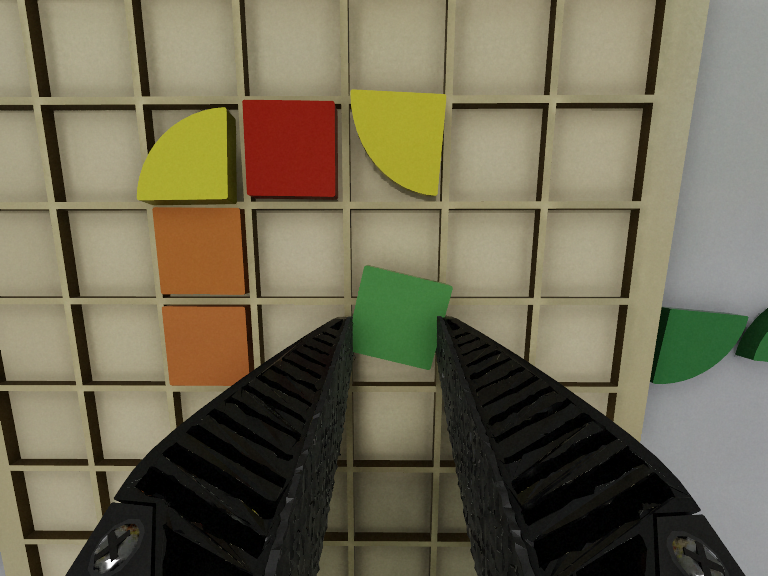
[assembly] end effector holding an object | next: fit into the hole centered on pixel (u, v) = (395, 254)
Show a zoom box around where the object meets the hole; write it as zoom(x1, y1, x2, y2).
zoom(220, 120, 590, 490)
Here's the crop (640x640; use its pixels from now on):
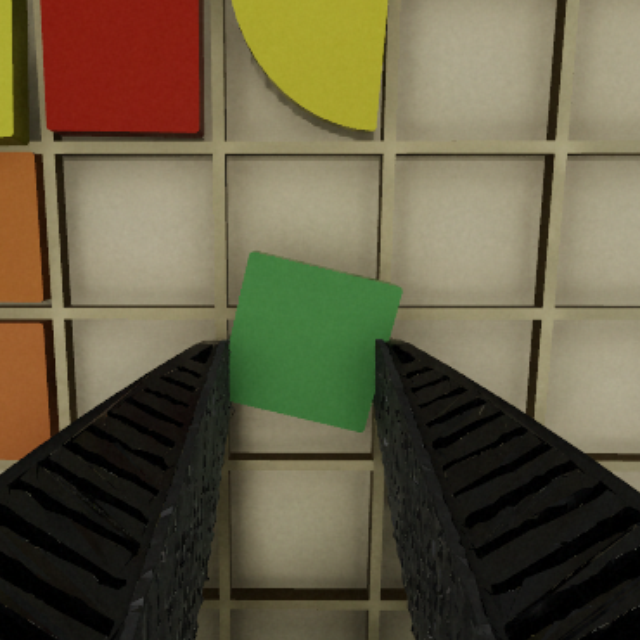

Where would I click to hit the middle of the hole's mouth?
(303, 232)

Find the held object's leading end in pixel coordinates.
(307, 337)

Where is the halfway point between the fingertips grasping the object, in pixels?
(301, 352)

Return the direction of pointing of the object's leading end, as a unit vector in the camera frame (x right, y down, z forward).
[0.03, -0.14, 0.99]

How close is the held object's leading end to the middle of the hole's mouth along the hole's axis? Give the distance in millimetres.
Can't tell exactly from nearly end-on: roughly 0 to 5 mm. A side view would settle it.

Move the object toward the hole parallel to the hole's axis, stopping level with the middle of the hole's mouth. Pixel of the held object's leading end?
(306, 334)

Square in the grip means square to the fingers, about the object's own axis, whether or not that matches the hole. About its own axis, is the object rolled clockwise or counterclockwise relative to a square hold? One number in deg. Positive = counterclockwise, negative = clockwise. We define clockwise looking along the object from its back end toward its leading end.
-14

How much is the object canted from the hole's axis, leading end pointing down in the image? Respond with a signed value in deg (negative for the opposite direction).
0

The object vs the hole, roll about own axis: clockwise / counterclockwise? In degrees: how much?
clockwise, 13°

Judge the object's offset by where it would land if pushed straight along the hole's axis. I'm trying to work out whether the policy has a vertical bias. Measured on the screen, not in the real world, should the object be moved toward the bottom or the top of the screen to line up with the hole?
Top
